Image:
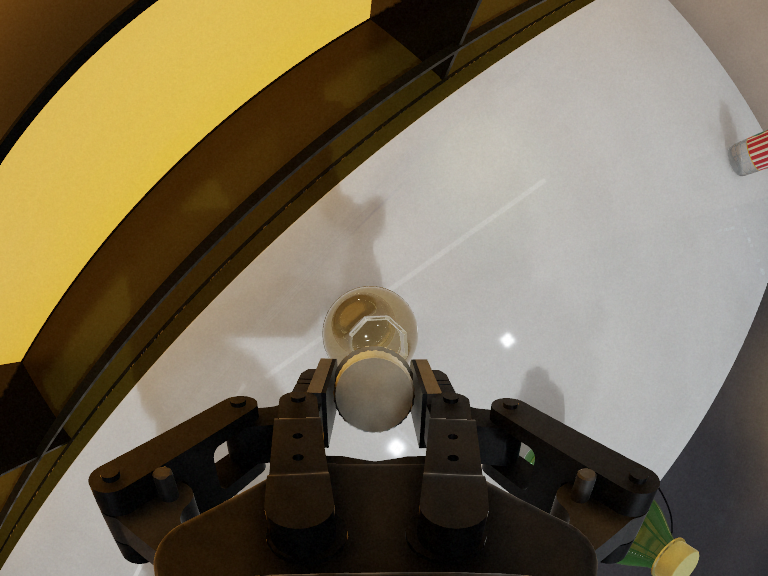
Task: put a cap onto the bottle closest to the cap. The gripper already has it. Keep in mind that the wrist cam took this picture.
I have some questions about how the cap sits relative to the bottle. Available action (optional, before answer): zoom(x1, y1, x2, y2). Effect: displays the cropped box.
zoom(260, 260, 480, 480)
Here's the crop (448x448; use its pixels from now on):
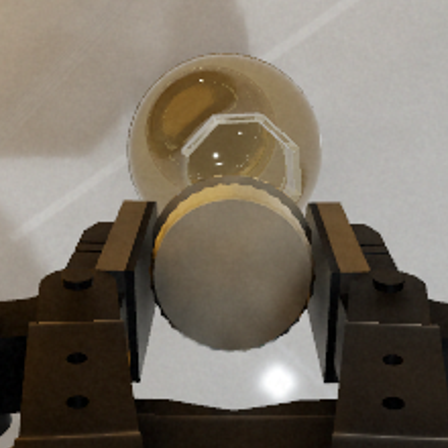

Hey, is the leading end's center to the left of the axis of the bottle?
yes

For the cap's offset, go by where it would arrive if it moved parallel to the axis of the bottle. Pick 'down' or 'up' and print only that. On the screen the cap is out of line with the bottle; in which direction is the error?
down

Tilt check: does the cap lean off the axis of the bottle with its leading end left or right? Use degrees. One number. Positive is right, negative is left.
3

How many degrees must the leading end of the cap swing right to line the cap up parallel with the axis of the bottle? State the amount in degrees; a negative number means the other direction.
-3

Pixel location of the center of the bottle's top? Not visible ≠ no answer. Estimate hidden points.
[242, 174]

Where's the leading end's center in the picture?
[231, 256]

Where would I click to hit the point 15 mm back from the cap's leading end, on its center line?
[232, 275]

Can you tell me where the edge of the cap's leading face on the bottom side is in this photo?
[232, 334]

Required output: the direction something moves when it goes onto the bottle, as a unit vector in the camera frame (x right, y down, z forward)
[-0.09, 0.04, 0.99]

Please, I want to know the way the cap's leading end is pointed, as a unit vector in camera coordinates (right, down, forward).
[-0.03, 0.04, 1.00]

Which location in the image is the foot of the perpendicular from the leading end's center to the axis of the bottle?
[246, 179]

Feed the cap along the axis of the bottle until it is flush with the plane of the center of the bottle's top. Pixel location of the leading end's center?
[228, 246]
